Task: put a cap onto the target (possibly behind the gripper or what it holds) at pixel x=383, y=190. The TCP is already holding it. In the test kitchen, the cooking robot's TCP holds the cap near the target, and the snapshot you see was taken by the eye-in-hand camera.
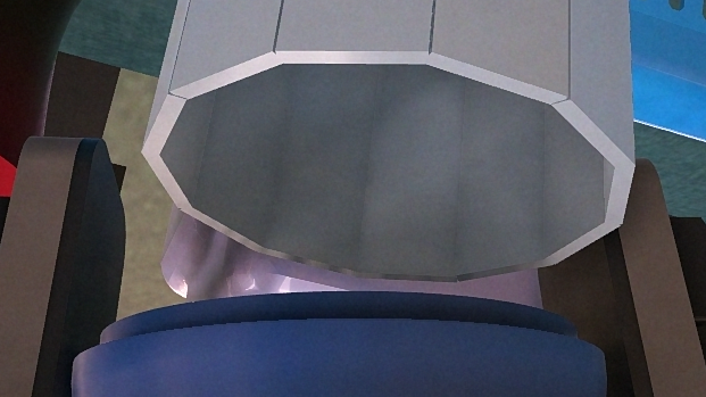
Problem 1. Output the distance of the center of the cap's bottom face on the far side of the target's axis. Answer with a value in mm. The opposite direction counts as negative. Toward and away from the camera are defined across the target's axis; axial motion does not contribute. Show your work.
Leading end at (339,343), target at (383,190)
Gap along the axis ≈ 8.5 mm
Pushed straight on, it lands at (349,255)
Its miss has a component of 68.1 px further from the camera
Scale that way ≈ 4.87 px/mm
Offset = 68.1 / 4.87 = 14.0 mm
Answer: 14.0

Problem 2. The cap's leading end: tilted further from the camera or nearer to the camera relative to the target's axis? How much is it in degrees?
nearer, 8 degrees

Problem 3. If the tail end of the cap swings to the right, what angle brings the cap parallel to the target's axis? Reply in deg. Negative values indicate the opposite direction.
-7

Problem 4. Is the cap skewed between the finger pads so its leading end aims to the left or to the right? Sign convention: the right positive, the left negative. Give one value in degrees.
-1
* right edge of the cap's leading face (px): (570,341)
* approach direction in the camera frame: [0.11, -0.87, 0.48]
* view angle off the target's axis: 63 degrees
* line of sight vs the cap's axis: 80 degrees
